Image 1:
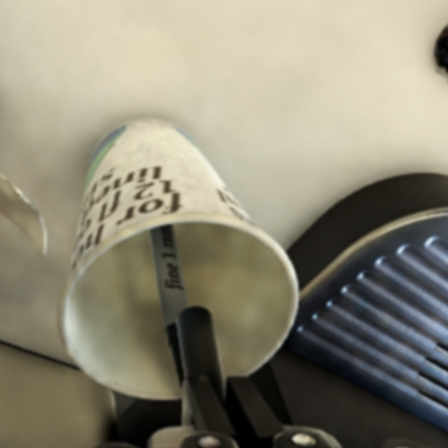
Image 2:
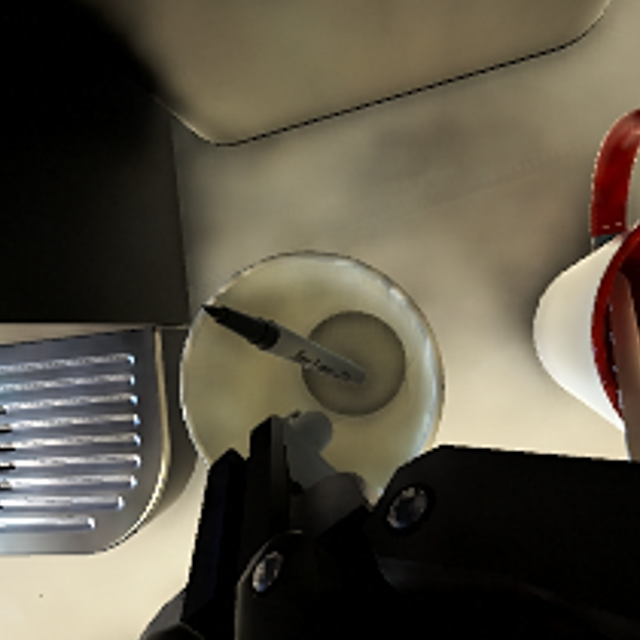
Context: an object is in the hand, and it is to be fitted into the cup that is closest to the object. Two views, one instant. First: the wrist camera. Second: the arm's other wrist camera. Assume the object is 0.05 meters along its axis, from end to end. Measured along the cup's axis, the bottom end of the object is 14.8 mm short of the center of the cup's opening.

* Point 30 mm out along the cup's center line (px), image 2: (276, 399)
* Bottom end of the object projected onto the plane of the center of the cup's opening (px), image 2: (323, 421)
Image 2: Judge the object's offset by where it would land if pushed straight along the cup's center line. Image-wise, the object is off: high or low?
Low
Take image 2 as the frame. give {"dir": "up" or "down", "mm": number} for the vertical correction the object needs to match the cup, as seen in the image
{"dir": "up", "mm": 11}
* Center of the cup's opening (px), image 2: (303, 385)
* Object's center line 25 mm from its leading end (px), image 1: (204, 374)
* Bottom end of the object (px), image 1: (194, 319)
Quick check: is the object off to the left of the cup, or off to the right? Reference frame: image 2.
It's off to the right.
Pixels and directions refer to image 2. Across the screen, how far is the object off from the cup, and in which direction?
7 mm to the right
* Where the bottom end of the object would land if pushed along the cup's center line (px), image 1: (187, 292)
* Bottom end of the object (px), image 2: (313, 431)
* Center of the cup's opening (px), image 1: (178, 320)
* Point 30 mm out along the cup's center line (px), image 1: (191, 379)
